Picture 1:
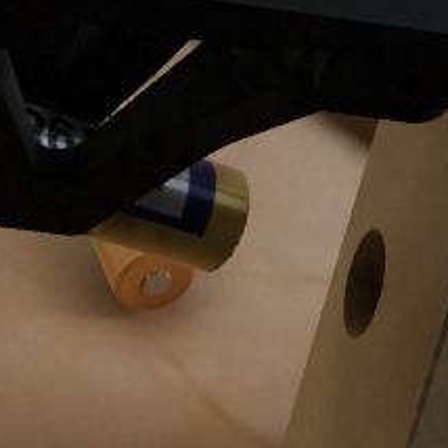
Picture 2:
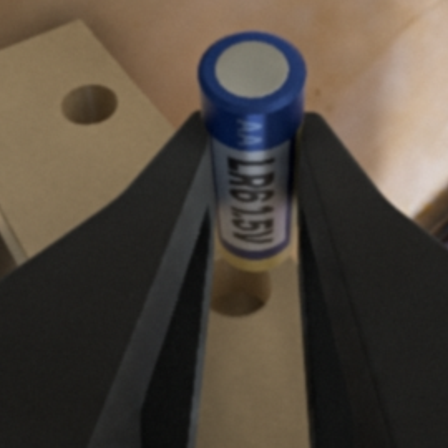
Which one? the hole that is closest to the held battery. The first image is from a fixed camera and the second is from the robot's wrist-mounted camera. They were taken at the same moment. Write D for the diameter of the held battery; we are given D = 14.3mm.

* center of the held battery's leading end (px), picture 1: (230, 222)
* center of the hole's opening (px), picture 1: (364, 283)
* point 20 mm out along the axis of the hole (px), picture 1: (224, 255)
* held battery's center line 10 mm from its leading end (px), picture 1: (164, 202)
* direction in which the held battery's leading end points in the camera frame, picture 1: [0.87, 0.26, 0.41]
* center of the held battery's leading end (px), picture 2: (255, 239)
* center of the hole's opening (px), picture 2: (235, 285)
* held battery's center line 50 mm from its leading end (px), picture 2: (251, 69)
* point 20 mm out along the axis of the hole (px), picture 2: (233, 230)
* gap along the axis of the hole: 19.9 mm
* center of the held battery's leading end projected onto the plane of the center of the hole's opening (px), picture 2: (255, 293)
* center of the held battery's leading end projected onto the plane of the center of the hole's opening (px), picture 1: (368, 251)
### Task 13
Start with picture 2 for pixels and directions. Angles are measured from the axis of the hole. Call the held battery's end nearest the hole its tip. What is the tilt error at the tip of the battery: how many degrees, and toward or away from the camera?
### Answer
9° away from the camera
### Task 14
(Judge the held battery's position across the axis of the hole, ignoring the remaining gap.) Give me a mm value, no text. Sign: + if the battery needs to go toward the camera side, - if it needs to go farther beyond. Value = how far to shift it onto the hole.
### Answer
-2.1
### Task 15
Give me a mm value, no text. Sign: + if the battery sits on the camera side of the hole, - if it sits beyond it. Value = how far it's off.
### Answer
2.1
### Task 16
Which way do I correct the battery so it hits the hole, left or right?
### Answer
left
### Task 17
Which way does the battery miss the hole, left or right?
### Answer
right
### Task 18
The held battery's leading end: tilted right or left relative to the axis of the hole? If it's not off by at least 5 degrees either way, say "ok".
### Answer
ok
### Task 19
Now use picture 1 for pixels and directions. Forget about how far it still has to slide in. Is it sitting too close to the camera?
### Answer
No
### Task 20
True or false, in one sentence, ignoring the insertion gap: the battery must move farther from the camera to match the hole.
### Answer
False, it must not move farther from the camera.
